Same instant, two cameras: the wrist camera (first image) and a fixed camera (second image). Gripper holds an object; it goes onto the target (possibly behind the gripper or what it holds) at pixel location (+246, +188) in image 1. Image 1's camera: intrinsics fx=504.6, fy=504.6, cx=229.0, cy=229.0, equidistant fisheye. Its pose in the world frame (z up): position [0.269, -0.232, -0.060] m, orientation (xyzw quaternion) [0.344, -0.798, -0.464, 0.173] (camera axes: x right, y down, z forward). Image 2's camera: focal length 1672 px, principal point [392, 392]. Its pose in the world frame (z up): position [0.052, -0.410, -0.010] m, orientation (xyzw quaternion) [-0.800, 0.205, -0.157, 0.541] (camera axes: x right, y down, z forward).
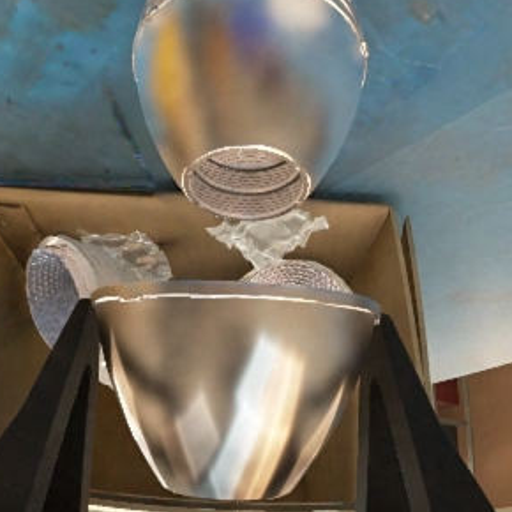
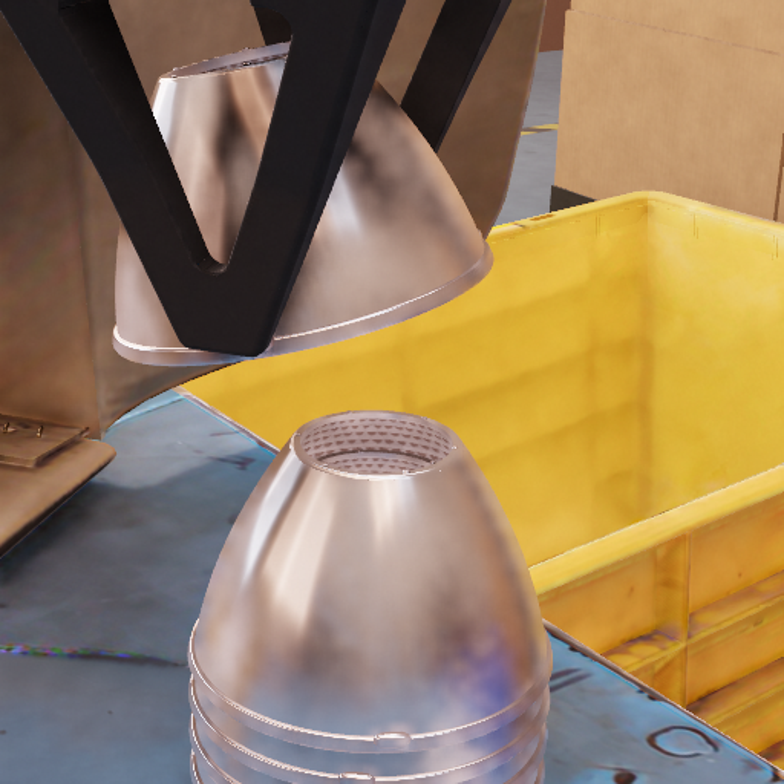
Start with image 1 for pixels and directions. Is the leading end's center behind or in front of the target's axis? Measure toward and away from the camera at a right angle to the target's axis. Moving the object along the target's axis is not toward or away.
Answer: Behind
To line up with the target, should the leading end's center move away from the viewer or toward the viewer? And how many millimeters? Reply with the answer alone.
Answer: Toward, 15 mm
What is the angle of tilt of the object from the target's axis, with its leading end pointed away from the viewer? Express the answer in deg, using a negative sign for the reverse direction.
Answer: -14
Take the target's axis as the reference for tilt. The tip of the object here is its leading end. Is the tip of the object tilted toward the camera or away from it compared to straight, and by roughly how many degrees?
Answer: Toward the camera, 14°
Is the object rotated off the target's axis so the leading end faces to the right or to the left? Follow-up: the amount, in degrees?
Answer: 0°
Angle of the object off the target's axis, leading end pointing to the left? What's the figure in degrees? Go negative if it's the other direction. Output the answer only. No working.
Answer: 0
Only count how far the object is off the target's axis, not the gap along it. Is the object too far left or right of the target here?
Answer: left
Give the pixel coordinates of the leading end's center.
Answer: [235, 307]
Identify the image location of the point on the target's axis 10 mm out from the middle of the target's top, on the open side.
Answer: [245, 222]
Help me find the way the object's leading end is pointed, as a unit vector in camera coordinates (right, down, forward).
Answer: [0.05, -0.96, 0.28]
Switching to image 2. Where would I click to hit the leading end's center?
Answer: [303, 299]
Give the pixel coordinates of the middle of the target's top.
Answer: [376, 441]
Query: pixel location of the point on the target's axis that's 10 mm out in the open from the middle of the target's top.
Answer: [377, 391]
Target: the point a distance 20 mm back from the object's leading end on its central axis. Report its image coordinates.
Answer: [279, 194]
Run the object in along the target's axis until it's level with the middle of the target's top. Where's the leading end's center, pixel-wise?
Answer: [302, 428]
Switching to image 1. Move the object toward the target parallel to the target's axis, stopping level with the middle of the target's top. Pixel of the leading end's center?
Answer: [239, 219]
